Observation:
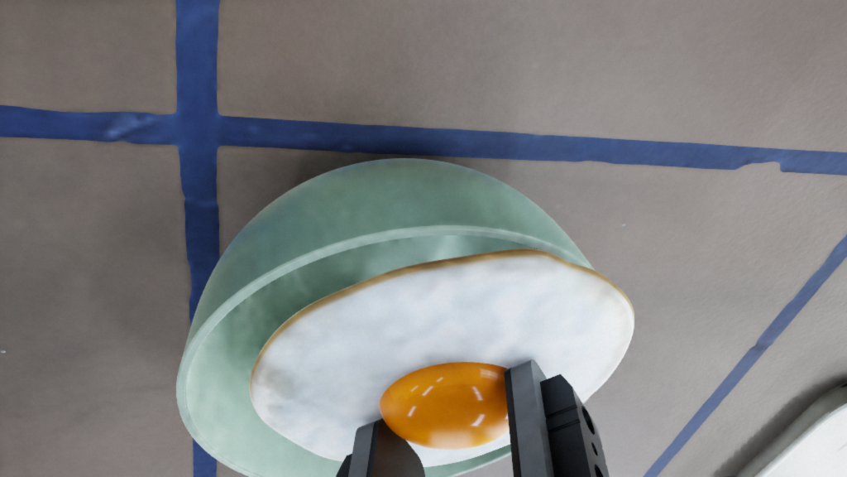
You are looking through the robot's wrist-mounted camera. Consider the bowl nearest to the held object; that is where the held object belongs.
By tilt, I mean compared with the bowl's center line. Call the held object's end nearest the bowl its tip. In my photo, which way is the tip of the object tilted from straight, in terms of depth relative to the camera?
Toward the camera
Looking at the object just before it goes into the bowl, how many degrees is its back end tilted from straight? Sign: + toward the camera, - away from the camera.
-5°
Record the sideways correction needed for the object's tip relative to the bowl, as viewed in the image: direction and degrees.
Left, 2°
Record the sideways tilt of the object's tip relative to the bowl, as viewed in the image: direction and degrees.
Right, 2°
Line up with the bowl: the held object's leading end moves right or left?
left
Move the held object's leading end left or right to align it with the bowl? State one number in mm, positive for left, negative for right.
12
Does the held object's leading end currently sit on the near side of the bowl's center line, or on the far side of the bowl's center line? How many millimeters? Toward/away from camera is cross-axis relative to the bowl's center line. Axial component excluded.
near side, 17 mm
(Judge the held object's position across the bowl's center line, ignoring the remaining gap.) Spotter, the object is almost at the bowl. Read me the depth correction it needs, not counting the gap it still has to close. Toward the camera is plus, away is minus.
-17 mm
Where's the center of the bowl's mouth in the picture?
x=407, y=386
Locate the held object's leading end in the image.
x=450, y=367
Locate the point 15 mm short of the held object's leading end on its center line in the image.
x=462, y=423
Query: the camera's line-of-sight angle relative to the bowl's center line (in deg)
57°
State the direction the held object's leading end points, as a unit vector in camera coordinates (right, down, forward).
[-0.16, -0.76, 0.63]
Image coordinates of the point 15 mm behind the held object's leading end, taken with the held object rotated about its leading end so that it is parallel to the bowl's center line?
x=463, y=420
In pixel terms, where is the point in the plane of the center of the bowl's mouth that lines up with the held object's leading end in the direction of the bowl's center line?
x=443, y=340
